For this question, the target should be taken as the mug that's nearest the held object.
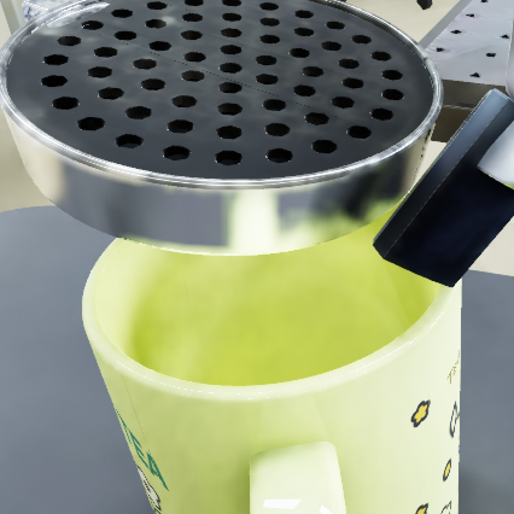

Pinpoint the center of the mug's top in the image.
(273,259)
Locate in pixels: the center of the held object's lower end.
(230,135)
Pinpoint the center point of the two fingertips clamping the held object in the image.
(289,193)
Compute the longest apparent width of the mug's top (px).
385
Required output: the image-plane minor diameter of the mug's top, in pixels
223
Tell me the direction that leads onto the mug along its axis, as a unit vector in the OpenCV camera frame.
[0.06, 0.81, 0.58]
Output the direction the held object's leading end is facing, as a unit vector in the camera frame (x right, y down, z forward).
[-0.12, 0.77, 0.62]
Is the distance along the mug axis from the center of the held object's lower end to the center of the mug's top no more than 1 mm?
No
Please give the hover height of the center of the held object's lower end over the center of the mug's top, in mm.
25.7
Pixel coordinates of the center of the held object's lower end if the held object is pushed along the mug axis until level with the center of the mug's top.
(248,231)
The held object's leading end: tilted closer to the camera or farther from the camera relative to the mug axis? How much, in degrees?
5.4 degrees farther
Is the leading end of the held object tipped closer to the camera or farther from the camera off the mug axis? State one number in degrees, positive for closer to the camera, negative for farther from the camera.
-5.4
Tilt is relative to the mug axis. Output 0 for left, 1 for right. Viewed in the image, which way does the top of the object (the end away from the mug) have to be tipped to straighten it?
0
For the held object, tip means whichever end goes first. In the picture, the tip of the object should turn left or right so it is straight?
right
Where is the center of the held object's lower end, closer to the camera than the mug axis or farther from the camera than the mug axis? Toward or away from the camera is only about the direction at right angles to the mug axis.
Farther
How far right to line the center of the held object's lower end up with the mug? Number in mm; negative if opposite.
+4.7
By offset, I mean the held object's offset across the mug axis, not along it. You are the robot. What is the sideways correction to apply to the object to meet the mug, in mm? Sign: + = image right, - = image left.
+4.7 mm
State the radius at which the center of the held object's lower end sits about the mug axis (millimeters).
14.2
